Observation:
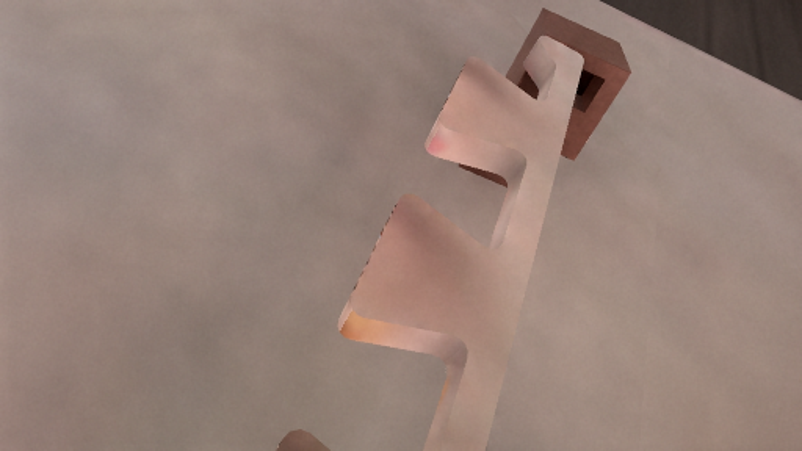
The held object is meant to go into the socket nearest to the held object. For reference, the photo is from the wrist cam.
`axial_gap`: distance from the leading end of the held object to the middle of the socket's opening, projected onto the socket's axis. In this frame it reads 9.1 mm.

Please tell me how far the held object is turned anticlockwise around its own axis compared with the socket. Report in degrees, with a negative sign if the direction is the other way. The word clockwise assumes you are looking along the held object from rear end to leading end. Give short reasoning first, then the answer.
Across its leading end, its midline runs from [533, 46] to [575, 68]
Matched to the socket, that would run from [533, 46] to [575, 67]
So it's rolled about 2° clockwise
So: -2
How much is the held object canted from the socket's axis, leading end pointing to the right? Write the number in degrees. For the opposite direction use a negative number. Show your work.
Leading end at [554, 57]
50 mm back along its center line: [515, 184]
If it were straight, that would be at [563, 141]
The difference has a component of 55.5 px to the left
At about 5.11 px/mm, that's 55.5 / 5.11 = 10.9 mm
Its rear end leans asin(10.9 / 50) = 13° that way, so its leading end points to the right
So: 13
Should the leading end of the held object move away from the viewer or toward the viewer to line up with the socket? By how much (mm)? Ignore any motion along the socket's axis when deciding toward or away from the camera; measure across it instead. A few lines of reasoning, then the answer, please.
Leading end at [554, 57], socket at [570, 85]
Gap along the axis ≈ 9.1 mm
Pushed straight in, it lands at [553, 46]
Its miss has a component of 42.0 px toward the viewer
Scale that way ≈ 3.46 px/mm
Offset = 42.0 / 3.46 = 12.1 mm
So: 12.1 mm away
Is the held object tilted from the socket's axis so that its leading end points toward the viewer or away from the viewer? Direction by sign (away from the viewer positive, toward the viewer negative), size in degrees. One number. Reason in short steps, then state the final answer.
Leading end at [554, 57]
50 mm back along its center line: [515, 184]
If it were straight, that would be at [563, 141]
The difference has a component of 39.3 px away from the viewer
At about 4.4 px/mm, that's 39.3 / 4.4 = 8.9 mm
Its rear end leans asin(8.9 / 50) = 10° that way, so its leading end points toward the viewer
So: -10
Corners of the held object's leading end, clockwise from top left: [542, 33], [584, 55], [566, 80], [525, 58]
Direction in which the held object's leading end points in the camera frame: [0.33, -0.71, 0.62]
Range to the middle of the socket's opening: 17.8 cm
